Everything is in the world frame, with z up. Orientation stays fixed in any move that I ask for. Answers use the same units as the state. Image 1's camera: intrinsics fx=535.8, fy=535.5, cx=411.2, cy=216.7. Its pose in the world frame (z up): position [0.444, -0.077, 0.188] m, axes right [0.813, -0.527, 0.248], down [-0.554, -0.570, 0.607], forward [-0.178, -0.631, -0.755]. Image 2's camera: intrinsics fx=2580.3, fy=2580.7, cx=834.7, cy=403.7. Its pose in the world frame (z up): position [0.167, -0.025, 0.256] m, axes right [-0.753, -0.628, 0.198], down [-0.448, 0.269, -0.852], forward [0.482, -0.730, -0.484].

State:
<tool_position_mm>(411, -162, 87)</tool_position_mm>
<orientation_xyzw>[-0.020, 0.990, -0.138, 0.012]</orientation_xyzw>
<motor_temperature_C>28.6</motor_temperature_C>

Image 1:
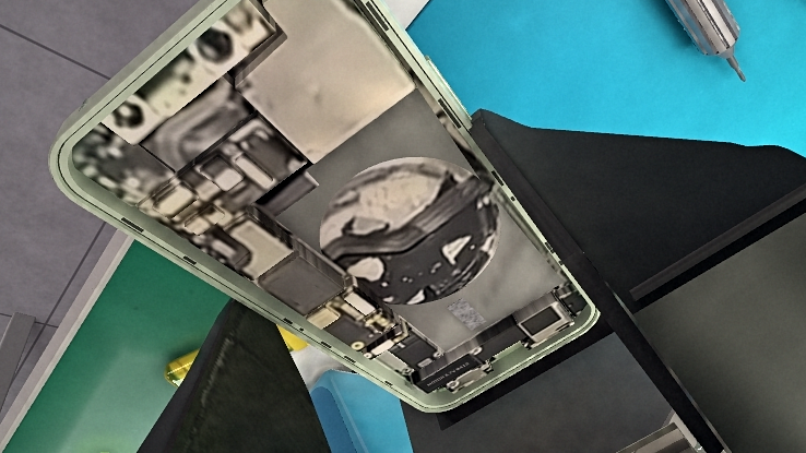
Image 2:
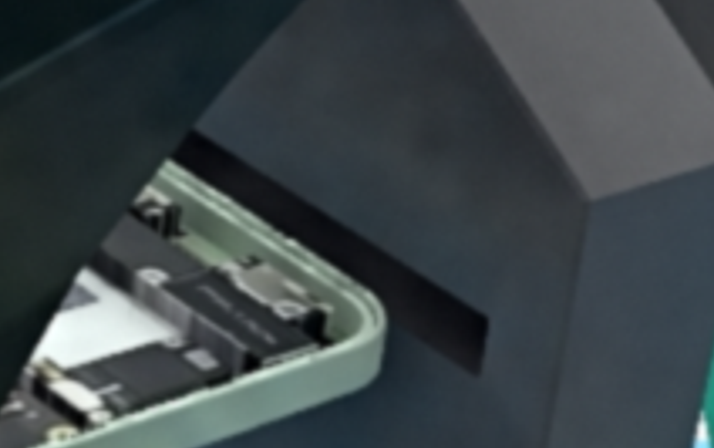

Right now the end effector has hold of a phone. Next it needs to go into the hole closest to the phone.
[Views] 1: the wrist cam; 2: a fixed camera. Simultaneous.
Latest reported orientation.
[-0.020, 0.990, -0.138, 0.012]
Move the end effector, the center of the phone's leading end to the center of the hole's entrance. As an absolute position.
(410, -172, 85)
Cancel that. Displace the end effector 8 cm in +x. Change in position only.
(80, 0, 0)
